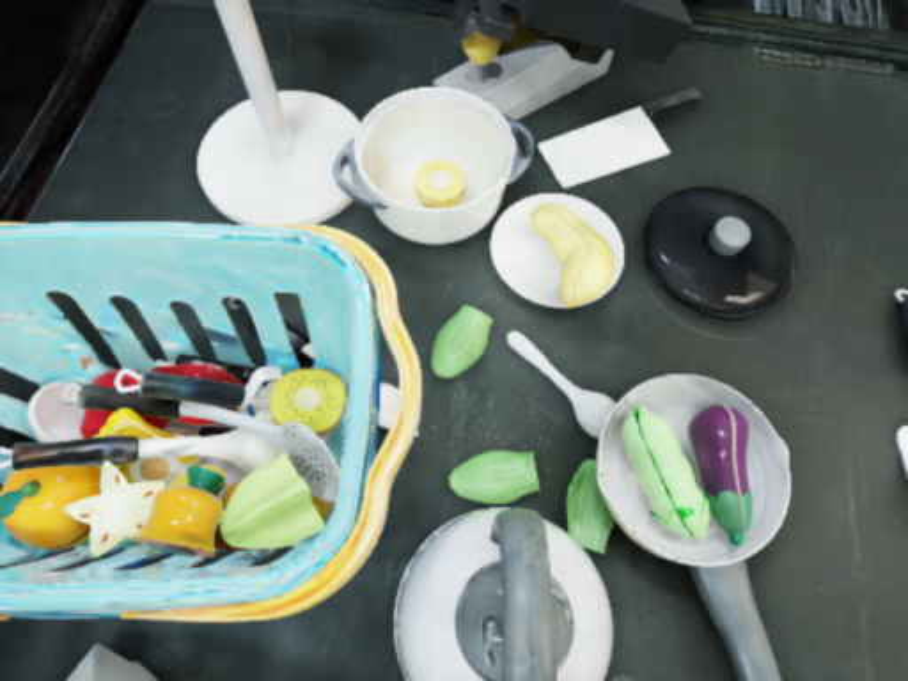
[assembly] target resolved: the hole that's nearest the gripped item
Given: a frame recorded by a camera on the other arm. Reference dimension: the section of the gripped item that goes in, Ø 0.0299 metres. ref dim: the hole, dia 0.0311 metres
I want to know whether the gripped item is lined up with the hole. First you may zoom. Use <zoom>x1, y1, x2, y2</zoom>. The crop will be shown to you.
<zoom>420, 0, 600, 180</zoom>
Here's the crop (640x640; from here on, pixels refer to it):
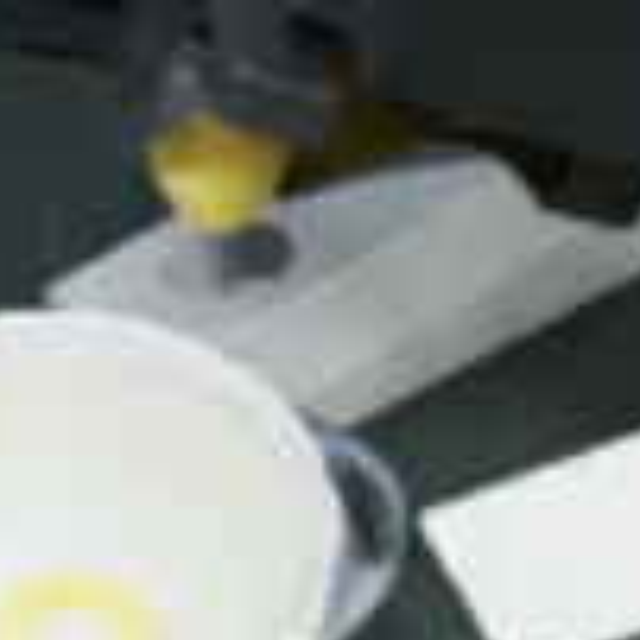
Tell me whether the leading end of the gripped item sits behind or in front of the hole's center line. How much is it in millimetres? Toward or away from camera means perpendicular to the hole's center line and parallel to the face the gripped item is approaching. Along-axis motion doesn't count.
Can't tell exactly from this view: somewhere between 13 mm in front and 1 mm in front. I'd look again from closer, or from another side.
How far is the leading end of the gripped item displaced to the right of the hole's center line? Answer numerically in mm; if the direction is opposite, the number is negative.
-2
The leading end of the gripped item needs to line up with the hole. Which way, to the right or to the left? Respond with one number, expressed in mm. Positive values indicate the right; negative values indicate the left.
2
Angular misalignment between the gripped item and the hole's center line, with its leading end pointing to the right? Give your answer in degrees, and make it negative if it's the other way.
-11.6
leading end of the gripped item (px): [217, 231]
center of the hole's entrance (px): [229, 261]
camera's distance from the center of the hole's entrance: 54.1 cm
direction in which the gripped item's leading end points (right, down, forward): [0.01, 0.64, 0.77]
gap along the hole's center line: 10 mm
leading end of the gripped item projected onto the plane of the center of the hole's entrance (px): [224, 271]
